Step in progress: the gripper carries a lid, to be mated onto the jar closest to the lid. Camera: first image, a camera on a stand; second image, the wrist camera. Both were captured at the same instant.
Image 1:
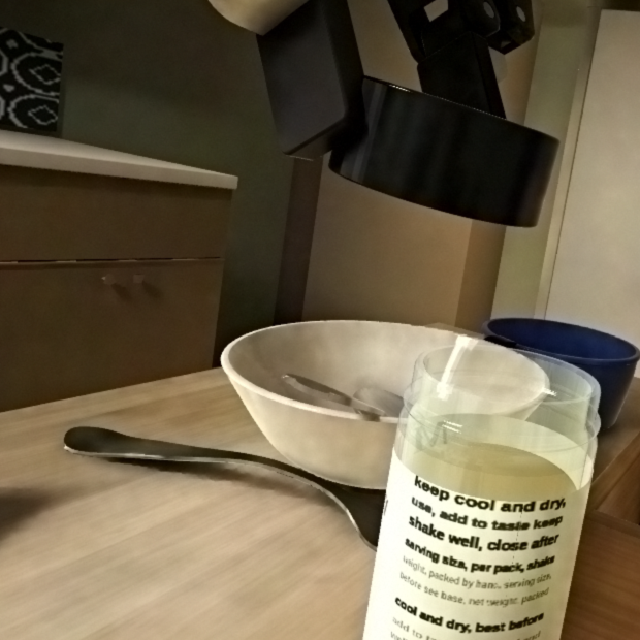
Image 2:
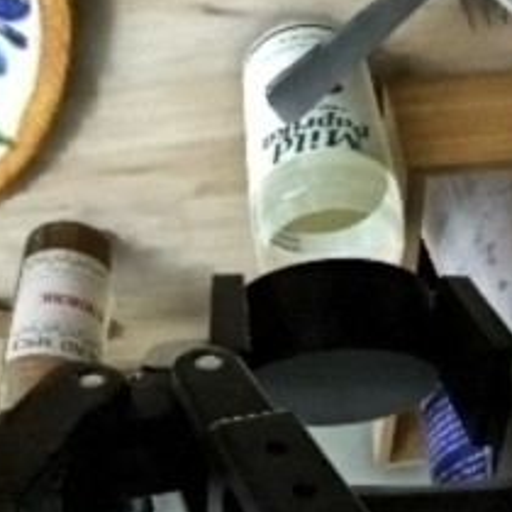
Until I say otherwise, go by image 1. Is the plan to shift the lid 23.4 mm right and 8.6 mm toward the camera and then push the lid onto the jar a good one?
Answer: No. Swing the lid's tail end 6 degrees left and 5 degrees away from the camera, pivoting on its leading end. Then make that move, and push it straight on.
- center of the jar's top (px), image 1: (510, 370)
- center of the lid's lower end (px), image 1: (437, 195)
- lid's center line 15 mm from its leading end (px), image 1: (454, 133)
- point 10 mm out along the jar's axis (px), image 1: (517, 329)
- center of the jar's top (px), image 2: (331, 255)
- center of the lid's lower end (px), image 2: (330, 311)
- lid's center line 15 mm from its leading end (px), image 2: (334, 368)
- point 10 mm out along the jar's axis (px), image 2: (335, 282)
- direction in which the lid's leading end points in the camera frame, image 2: [0.02, -0.82, 0.57]
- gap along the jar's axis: 37.0 mm
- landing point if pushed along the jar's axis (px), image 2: (316, 199)
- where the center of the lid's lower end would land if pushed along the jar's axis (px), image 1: (413, 346)
